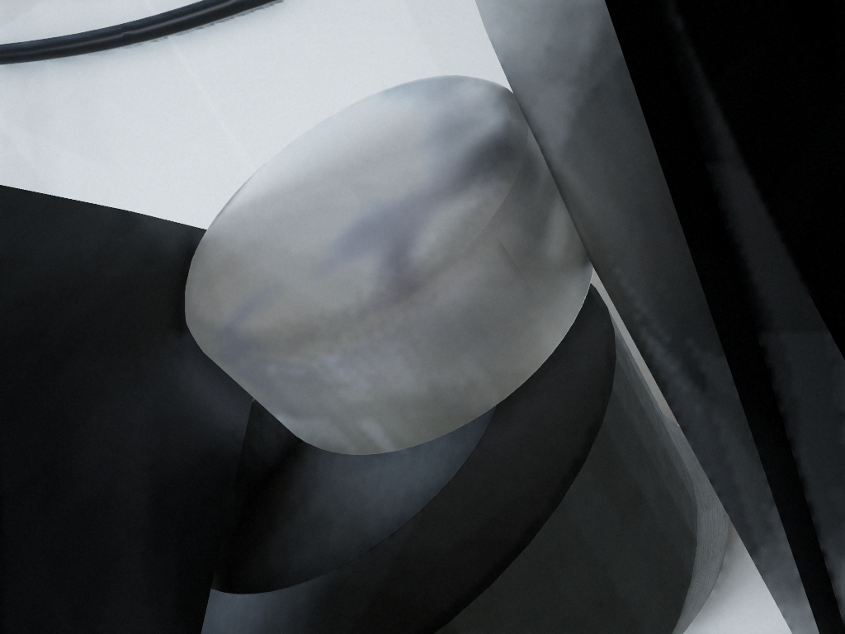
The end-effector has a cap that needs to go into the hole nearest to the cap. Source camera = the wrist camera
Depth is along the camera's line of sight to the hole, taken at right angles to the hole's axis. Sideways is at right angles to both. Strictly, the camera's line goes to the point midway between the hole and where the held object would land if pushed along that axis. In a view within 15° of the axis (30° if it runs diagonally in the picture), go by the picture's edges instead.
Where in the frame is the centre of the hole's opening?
(334, 432)
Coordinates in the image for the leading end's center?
(422, 304)
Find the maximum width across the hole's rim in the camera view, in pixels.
387
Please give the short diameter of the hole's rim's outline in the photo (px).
191
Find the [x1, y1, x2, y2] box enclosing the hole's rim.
[178, 309, 504, 594]
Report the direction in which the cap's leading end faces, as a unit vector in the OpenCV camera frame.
[0.48, 0.64, 0.60]
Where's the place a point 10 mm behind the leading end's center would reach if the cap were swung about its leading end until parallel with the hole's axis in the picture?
(378, 236)
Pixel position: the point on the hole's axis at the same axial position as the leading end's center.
(289, 376)
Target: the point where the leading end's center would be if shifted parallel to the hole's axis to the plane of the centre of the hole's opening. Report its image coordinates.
(463, 366)
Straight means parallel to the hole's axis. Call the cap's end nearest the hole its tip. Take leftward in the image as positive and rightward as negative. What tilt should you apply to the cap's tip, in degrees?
3°
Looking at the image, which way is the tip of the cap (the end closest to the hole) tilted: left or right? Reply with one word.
right
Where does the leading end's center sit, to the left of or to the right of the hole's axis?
right
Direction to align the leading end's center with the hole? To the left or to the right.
left
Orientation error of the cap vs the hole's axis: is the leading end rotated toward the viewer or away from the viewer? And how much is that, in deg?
10 degrees away
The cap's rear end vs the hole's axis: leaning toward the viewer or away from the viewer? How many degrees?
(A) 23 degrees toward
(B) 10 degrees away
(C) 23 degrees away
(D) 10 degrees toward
D
